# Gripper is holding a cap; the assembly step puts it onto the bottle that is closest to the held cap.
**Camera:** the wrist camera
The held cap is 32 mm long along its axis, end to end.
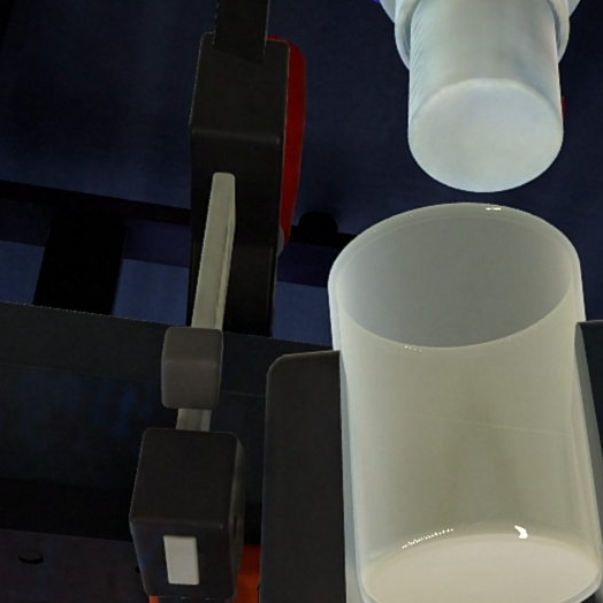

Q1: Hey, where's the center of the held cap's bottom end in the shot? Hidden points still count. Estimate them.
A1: (454, 282)
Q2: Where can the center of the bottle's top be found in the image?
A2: (485, 140)
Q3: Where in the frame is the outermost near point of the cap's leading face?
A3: (450, 202)
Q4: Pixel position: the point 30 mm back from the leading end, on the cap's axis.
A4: (481, 570)
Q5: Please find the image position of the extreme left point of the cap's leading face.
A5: (329, 292)
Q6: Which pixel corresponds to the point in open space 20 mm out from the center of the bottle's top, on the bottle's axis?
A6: (491, 277)
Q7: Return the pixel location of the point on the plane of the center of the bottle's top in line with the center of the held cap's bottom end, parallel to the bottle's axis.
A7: (451, 118)
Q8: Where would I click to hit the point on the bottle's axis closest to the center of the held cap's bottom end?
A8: (492, 304)
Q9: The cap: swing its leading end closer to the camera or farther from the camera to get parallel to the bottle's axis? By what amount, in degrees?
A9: Farther, 4.8 degrees
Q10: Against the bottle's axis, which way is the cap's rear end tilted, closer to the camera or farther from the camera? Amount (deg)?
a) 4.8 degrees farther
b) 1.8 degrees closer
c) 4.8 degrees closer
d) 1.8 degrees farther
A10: a
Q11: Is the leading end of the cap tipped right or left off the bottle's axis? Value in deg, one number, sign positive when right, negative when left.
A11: -3.3
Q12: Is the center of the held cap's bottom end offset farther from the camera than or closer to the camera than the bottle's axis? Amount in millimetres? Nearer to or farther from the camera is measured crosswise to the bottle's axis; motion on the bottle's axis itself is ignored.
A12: Closer, 4 mm
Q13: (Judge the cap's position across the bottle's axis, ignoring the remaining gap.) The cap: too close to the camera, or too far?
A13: Too close
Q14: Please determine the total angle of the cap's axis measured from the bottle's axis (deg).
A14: 5.8 degrees
